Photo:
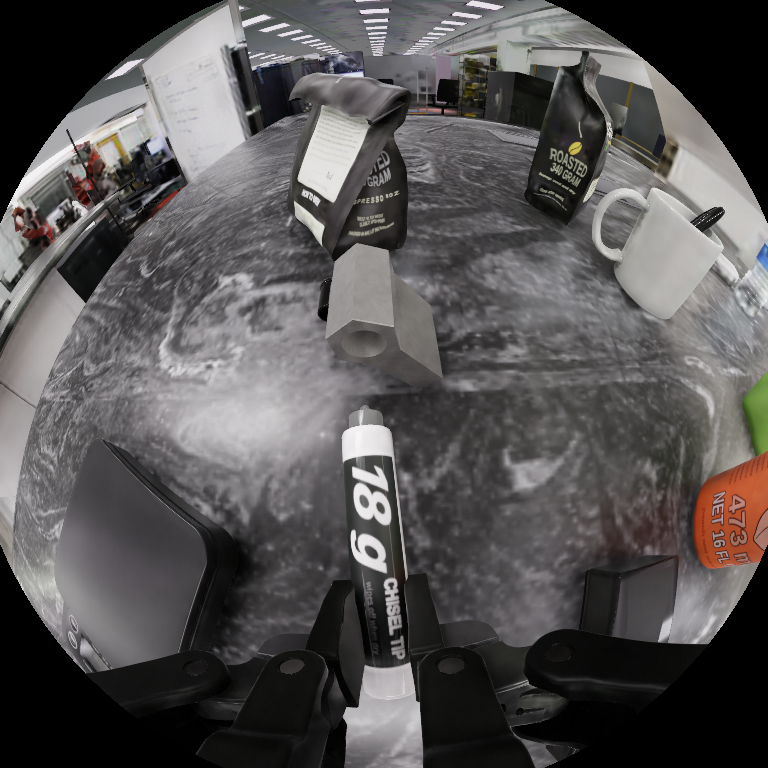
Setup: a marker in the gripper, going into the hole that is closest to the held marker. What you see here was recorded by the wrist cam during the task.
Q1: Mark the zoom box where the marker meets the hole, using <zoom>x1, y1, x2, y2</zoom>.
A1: <zoom>110, 240, 460, 590</zoom>
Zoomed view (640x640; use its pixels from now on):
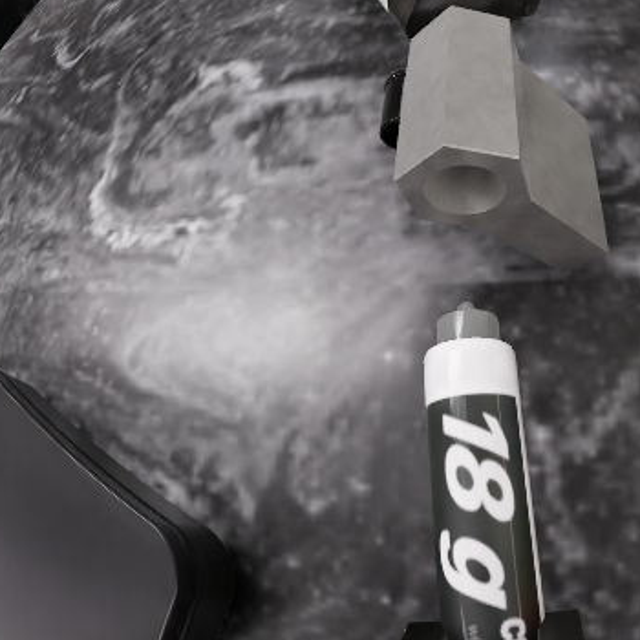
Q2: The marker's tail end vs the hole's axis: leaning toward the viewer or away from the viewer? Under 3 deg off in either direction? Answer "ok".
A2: ok
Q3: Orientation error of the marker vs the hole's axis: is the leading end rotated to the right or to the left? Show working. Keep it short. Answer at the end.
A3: Leading end at (465, 302)
50 mm back along its center line: (487, 558)
If it were straight, that would be at (469, 559)
The difference has a component of 17.1 px to the right
At about 5.76 px/mm, that's 17.1 / 5.76 = 3.0 mm
Its tail end leans asin(3.0 / 50) = 3° that way, so its leading end points to the left
=> left
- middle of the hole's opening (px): (464, 191)
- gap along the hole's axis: 26.6 mm
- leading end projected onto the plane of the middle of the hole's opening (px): (465, 196)
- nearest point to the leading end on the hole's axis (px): (464, 299)
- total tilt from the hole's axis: 4 deg
